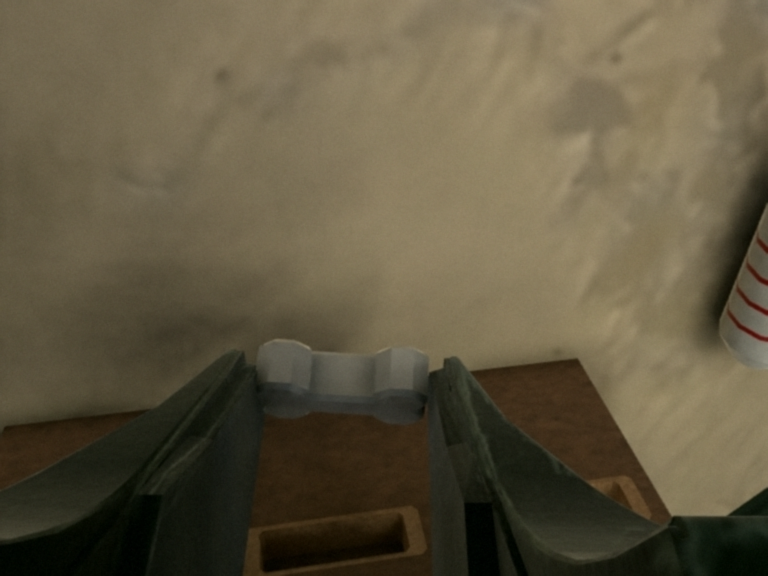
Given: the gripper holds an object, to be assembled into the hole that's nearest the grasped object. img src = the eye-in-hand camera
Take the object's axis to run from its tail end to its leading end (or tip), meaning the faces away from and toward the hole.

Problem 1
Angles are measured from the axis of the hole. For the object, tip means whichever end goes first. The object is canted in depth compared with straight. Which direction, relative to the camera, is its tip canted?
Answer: Away from the camera
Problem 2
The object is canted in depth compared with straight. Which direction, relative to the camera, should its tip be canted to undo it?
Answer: Toward the camera
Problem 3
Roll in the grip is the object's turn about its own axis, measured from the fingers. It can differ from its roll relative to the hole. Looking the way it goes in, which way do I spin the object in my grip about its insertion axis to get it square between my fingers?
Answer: Counterclockwise
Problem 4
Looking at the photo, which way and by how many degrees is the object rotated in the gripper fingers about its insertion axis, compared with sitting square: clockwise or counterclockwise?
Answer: clockwise, 2.5°
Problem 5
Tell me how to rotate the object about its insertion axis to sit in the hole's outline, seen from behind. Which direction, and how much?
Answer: Counterclockwise, 12.2 degrees
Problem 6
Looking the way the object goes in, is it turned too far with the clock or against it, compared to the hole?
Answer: With it
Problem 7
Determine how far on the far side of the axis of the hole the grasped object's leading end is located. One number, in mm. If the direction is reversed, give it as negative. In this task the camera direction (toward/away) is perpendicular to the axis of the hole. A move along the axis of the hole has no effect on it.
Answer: +6.2
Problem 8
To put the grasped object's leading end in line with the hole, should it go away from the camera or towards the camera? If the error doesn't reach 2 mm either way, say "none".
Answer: Towards
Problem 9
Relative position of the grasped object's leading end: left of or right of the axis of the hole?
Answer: Right
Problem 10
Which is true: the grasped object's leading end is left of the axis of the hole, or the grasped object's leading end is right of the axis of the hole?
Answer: Right
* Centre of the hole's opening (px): (333, 541)
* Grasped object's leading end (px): (344, 399)
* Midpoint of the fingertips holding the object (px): (342, 352)
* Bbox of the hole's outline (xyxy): [258, 511, 411, 573]
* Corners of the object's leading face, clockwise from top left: (275, 372), (416, 380), (415, 427), (268, 419)
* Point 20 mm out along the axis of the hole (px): (329, 479)
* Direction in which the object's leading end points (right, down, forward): [-0.02, 0.49, 0.87]
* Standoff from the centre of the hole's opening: 36.5 mm
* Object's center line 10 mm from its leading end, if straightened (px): (342, 361)
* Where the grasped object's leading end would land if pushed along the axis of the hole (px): (350, 517)
